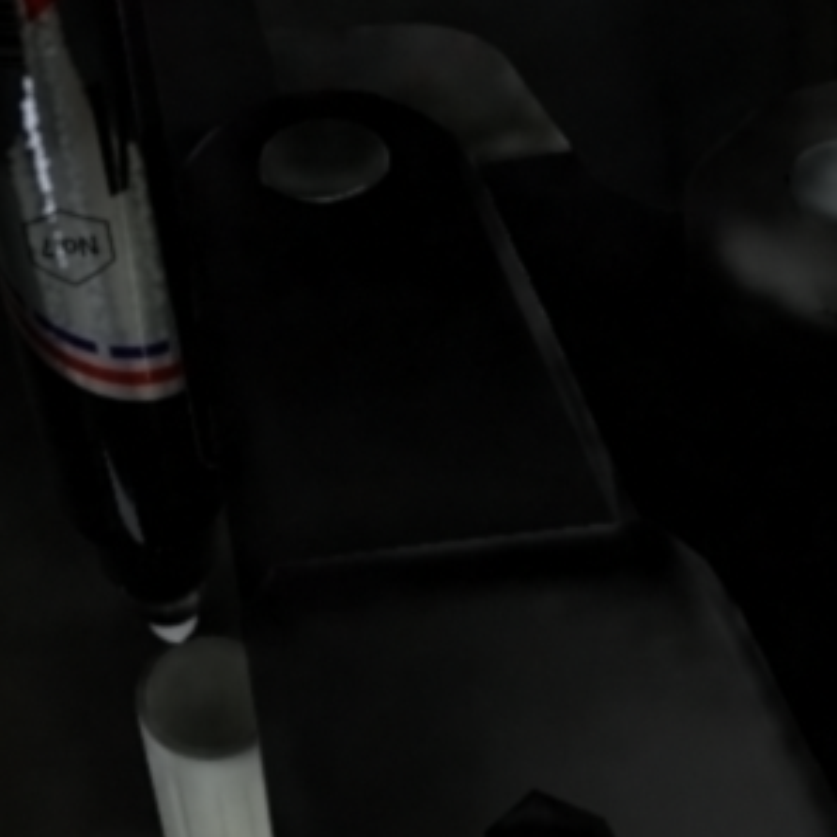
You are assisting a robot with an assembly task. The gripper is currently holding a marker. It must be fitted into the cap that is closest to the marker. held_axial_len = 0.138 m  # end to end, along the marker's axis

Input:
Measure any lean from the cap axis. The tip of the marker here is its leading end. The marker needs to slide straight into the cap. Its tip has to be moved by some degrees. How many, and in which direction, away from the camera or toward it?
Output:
9 degrees, toward the camera.
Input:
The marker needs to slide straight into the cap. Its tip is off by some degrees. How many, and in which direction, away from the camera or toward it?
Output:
9 degrees, away from the camera.
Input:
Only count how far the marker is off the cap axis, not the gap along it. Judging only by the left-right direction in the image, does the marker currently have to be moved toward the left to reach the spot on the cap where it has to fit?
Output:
No
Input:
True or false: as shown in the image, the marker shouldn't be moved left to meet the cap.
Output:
True
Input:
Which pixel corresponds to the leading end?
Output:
(177, 635)
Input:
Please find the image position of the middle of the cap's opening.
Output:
(209, 690)
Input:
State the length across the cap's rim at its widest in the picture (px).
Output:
128
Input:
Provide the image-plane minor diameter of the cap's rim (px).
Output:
110
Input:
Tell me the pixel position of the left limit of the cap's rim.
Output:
(146, 701)
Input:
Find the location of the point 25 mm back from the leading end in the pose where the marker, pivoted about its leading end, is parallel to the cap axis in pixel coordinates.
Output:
(132, 406)
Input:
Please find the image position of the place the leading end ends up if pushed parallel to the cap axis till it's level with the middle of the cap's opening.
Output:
(189, 696)
